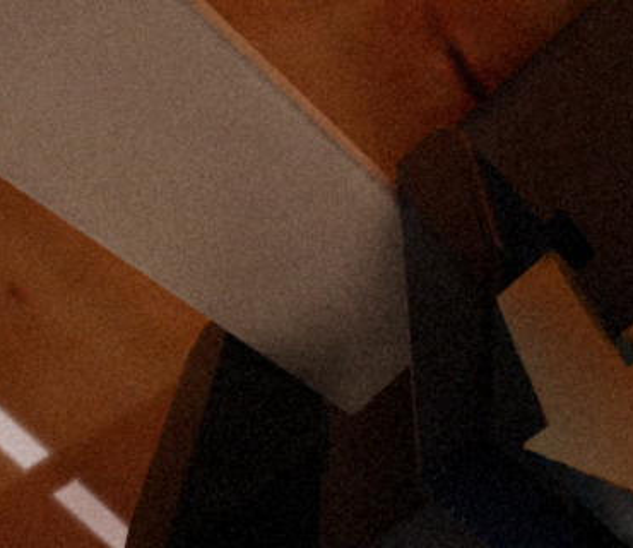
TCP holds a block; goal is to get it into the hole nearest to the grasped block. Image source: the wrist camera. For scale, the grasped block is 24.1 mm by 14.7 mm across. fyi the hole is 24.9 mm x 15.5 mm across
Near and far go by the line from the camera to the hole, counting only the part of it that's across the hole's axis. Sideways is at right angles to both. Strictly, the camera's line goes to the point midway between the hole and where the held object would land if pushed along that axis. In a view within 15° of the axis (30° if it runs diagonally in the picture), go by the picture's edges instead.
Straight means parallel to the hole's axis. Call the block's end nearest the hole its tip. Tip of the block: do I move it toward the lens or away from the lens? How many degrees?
Toward the lens, 9°

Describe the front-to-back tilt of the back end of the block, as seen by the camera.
Leaning toward the camera

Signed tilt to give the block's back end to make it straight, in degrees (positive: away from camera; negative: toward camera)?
+9°

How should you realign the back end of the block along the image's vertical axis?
Tilt it up

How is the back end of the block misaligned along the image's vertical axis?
Tilted down

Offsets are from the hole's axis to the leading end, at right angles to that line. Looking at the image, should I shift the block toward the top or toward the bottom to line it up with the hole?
Shift it toward the top of the image.

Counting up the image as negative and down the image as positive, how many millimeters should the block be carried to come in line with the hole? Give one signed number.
-13 mm

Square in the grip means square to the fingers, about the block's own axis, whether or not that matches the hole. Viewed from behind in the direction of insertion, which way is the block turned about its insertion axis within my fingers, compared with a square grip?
Anticlockwise

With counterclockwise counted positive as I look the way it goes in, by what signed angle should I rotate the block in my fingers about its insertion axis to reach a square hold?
-6°

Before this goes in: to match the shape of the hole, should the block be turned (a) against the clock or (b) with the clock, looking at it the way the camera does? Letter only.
b

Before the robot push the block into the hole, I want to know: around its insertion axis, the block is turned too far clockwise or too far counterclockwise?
Too far counterclockwise
